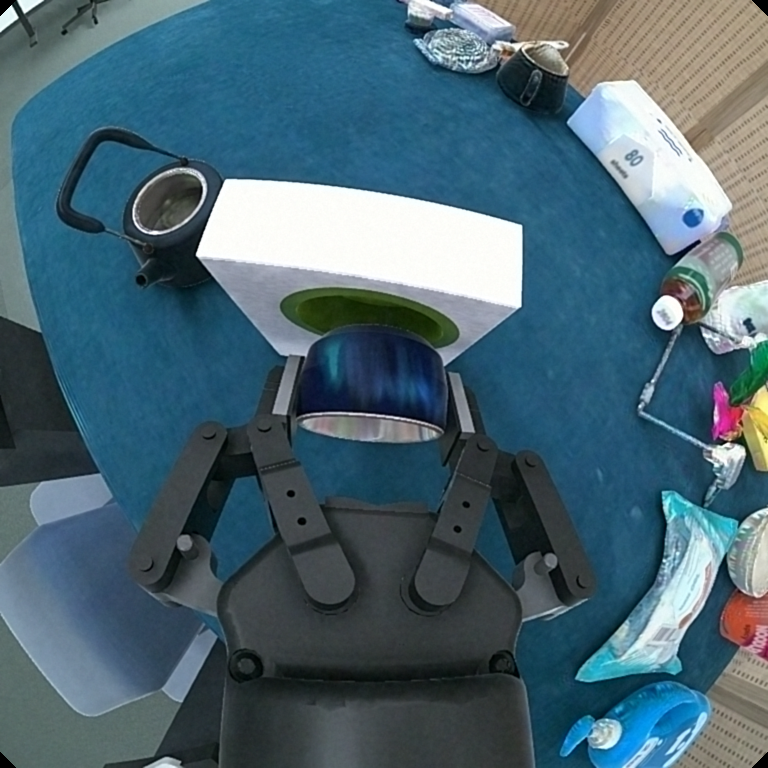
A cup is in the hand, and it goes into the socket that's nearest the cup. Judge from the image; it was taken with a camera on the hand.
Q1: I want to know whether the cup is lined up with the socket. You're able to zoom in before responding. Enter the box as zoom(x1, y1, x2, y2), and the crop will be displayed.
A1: zoom(220, 220, 480, 480)
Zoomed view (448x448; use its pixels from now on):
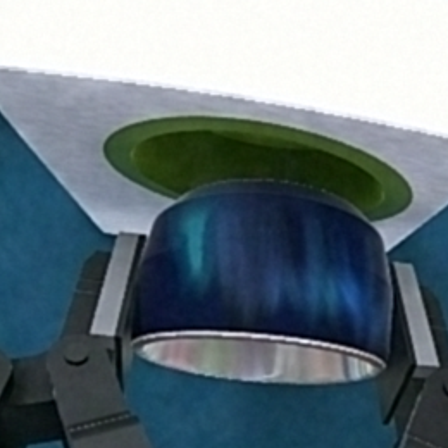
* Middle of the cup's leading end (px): (269, 220)
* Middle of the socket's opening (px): (256, 181)
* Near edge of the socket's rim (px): (261, 134)
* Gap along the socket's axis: 9 mm
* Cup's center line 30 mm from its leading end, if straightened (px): (251, 337)
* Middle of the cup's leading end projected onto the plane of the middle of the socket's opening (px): (275, 188)
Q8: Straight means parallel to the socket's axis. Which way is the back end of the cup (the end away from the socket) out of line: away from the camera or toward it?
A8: Toward it
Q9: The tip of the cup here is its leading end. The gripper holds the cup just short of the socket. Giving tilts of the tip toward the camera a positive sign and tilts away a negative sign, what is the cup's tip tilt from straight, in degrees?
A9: -8°
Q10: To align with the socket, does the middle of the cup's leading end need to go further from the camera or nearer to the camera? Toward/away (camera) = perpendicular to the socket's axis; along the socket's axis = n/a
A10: Nearer
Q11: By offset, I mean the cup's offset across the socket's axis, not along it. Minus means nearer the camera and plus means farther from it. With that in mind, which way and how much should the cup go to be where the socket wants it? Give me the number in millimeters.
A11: -3 mm
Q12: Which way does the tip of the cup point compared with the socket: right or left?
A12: Left
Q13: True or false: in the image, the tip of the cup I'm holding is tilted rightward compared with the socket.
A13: False
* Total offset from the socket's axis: 6 mm
